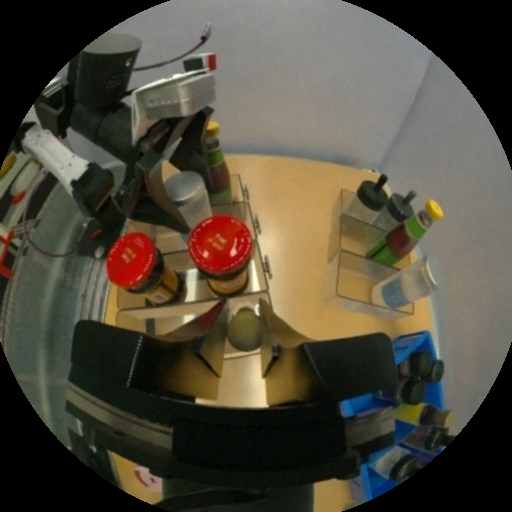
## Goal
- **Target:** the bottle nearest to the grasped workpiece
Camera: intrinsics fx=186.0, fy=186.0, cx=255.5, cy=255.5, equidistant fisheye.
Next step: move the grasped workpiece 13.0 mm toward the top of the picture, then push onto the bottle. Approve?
Not yet. Swing the grasped workpiece's tail end 2° right and 14° toward the top of the picture, pivoting on its lower end. Then make that move, and slide it straight on.
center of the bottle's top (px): (245, 313)
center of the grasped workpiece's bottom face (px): (247, 328)
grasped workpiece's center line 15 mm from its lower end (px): (246, 332)
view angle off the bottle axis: 9°
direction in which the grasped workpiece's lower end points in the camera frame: [-0.02, 0.21, 0.98]
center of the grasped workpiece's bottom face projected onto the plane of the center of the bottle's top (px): (246, 329)
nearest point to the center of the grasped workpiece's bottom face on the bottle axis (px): (245, 312)
